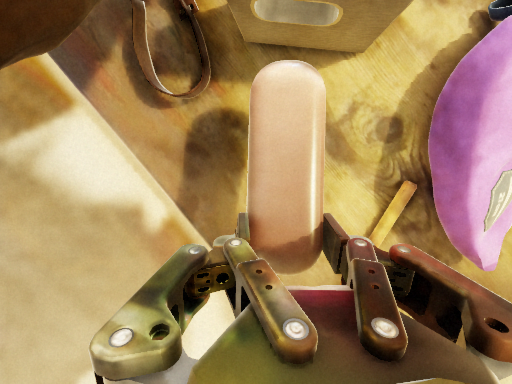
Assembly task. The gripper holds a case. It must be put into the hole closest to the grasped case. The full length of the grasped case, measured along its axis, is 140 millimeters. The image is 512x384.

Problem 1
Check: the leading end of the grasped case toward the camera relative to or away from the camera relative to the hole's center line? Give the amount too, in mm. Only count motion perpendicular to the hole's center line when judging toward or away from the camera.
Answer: 2 mm toward

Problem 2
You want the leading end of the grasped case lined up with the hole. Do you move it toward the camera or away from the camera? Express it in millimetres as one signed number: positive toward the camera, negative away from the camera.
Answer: -2

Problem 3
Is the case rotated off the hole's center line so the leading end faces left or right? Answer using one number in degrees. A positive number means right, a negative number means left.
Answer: -6

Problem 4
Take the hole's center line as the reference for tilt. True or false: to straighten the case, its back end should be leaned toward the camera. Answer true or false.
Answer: false

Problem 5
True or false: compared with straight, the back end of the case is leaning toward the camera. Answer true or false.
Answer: true

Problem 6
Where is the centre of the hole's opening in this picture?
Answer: [295, 12]

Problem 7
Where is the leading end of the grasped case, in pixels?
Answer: [288, 65]

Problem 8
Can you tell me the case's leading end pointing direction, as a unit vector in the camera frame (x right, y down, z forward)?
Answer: [0.03, -1.00, 0.03]

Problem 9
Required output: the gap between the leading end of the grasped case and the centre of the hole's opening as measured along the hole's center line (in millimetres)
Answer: 32

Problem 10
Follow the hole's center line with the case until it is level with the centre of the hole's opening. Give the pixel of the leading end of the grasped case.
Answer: [295, 11]

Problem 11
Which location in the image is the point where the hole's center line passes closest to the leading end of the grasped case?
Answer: [288, 66]

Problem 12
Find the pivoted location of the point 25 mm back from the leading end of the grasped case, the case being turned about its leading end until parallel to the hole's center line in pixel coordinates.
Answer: [282, 103]
